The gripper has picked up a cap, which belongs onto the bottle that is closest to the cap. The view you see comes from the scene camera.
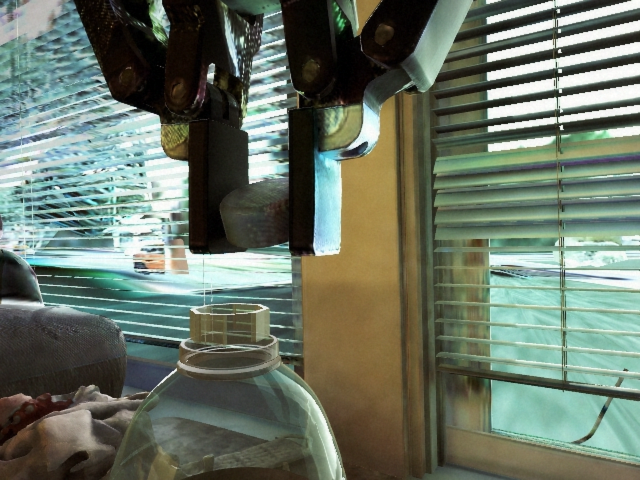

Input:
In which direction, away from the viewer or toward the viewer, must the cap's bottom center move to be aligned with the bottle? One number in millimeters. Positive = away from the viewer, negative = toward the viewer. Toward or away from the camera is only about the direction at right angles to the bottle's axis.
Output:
-6.0

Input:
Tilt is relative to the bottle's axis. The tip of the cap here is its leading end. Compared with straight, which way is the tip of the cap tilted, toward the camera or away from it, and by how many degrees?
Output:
Away from the camera, 24°

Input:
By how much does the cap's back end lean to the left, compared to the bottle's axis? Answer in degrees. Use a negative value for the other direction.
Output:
14

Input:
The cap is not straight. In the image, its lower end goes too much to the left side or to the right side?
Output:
right

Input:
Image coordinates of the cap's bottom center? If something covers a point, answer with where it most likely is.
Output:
x=272, y=226

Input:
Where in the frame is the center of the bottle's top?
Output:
x=229, y=308

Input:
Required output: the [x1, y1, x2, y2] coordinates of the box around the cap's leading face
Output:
[227, 208, 317, 248]

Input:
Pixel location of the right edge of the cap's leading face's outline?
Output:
x=317, y=217

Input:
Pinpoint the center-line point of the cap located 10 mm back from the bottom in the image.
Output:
x=264, y=195

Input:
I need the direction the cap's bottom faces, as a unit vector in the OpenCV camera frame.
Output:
[0.18, 0.89, 0.42]

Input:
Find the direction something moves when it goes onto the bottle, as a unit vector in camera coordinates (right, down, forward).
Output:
[0.00, 1.00, 0.00]

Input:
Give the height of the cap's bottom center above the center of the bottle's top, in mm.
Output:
22.5 mm

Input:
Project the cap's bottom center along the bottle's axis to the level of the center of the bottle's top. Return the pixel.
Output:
x=272, y=304

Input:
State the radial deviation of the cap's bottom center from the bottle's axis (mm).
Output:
13.4 mm
